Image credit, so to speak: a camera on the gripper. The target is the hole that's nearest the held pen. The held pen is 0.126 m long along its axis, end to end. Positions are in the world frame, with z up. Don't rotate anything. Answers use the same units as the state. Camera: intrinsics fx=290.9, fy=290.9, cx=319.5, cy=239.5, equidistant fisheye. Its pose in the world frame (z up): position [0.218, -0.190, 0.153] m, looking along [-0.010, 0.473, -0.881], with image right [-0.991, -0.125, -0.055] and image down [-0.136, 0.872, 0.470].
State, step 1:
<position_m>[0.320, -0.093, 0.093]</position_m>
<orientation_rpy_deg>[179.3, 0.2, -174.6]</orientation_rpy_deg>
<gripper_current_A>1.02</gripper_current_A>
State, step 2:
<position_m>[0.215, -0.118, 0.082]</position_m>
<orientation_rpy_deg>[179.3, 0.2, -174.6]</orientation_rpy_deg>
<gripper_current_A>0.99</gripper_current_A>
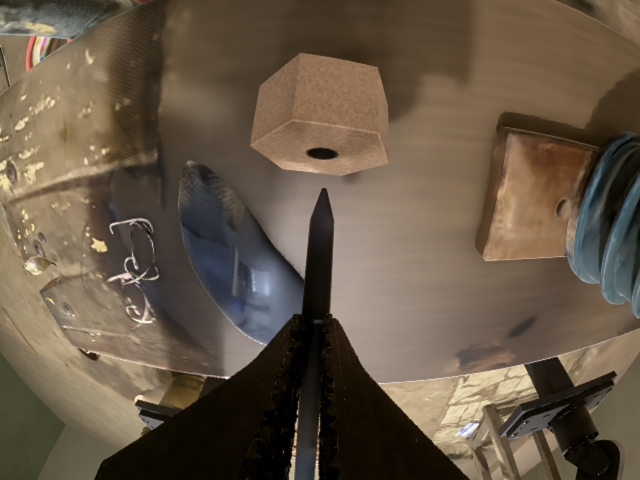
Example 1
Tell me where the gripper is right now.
[0.215, -0.118, 0.082]
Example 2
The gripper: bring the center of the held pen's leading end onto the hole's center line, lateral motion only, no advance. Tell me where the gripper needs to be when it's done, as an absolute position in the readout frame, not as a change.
[0.217, -0.118, 0.082]
